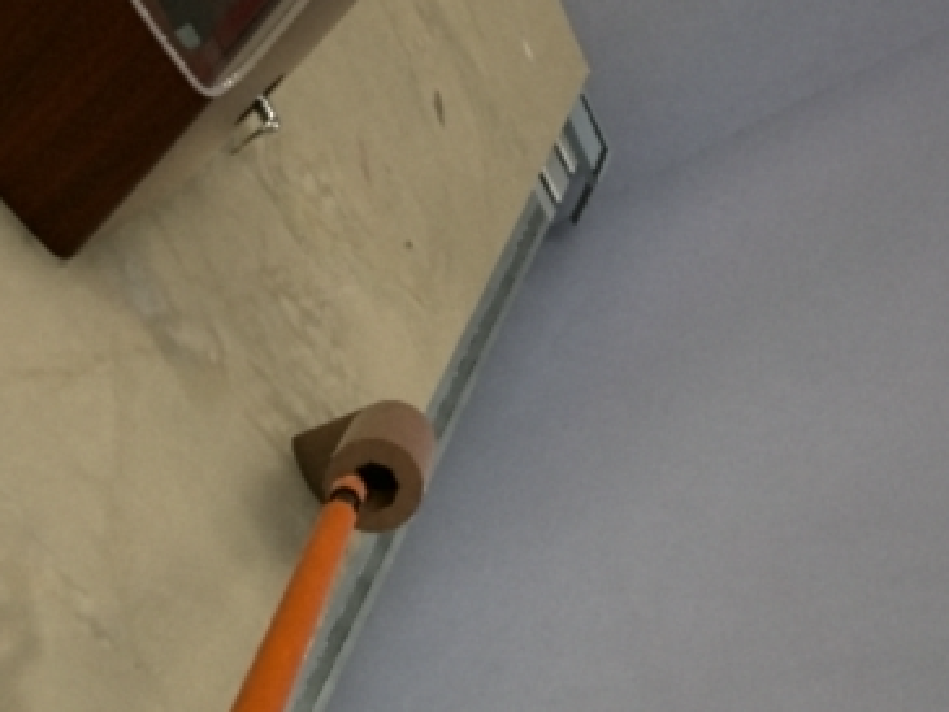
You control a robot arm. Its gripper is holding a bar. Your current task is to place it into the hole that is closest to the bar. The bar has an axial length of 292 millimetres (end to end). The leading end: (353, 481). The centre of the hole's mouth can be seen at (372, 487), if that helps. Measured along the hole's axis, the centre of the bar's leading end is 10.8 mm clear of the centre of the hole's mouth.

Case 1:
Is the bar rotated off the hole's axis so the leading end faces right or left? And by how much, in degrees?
1° left
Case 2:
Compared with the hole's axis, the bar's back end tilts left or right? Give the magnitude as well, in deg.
1° right
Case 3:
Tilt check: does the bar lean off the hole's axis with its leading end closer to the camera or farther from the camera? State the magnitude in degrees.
1° closer
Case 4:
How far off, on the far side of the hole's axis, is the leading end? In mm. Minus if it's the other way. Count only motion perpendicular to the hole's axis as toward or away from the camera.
-3.5
